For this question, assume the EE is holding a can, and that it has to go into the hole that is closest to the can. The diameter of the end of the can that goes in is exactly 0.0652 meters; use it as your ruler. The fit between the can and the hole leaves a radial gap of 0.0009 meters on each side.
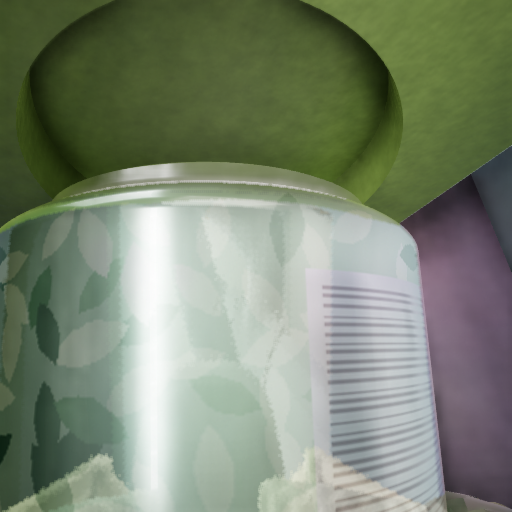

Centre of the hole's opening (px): (218,169)
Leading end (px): (212,223)
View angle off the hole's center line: 50 degrees
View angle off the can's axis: 73 degrees
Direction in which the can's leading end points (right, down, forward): [-0.03, -0.97, 0.22]
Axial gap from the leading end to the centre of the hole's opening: 11.9 mm
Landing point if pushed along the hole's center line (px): (211,169)
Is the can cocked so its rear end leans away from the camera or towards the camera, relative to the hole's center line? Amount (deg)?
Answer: 16 degrees away
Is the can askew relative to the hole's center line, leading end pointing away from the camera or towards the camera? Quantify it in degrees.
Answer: 16 degrees towards
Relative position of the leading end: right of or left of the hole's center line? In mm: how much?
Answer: 1.2 mm left
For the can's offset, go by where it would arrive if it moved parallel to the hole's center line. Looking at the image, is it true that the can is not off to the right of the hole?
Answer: Yes
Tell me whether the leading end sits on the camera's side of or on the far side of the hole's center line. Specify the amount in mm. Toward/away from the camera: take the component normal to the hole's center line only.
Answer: 0.1 mm to the camera's side
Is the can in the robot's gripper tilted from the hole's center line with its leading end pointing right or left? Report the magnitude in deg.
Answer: 1 degree right
